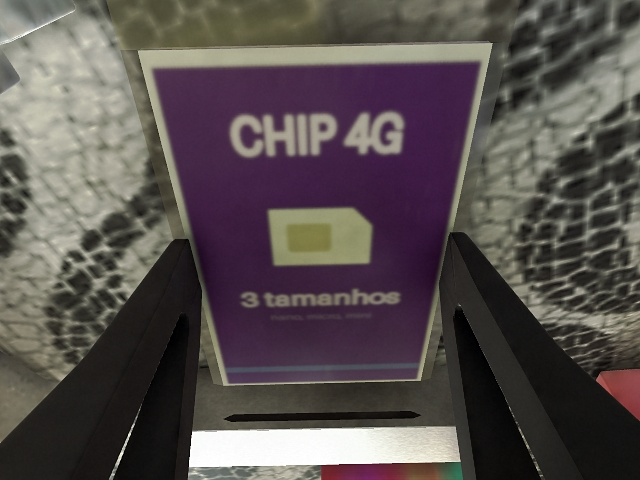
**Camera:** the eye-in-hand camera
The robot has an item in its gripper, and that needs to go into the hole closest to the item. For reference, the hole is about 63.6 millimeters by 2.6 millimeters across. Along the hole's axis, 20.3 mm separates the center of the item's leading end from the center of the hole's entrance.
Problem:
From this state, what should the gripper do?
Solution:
It's lined up and straight, so slide it straight in.
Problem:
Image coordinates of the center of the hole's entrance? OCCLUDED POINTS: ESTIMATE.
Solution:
[322, 416]
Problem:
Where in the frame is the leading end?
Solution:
[322, 380]
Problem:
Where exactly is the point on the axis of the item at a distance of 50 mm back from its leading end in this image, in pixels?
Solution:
[319, 245]
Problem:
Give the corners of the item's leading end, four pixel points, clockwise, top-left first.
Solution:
[220, 380], [423, 375], [424, 380], [219, 385]
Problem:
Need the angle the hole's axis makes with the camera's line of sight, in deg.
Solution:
29.3 degrees
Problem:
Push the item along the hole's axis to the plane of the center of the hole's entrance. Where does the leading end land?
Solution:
[323, 417]
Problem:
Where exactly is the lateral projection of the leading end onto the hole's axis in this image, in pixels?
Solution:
[321, 379]
